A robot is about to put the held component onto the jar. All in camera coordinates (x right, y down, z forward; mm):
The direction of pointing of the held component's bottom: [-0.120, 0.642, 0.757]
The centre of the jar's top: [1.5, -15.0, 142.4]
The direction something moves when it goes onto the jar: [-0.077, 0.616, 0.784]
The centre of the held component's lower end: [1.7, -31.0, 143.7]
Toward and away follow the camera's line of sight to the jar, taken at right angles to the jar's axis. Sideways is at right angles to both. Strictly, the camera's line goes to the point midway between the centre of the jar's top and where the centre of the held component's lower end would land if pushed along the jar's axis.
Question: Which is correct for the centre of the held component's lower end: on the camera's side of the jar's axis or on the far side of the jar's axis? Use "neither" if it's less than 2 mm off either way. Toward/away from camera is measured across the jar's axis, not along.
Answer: far side

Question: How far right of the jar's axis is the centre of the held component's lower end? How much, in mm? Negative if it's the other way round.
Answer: -1.7

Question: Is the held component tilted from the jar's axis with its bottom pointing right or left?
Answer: left

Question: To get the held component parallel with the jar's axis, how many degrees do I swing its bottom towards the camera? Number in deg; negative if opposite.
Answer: -2
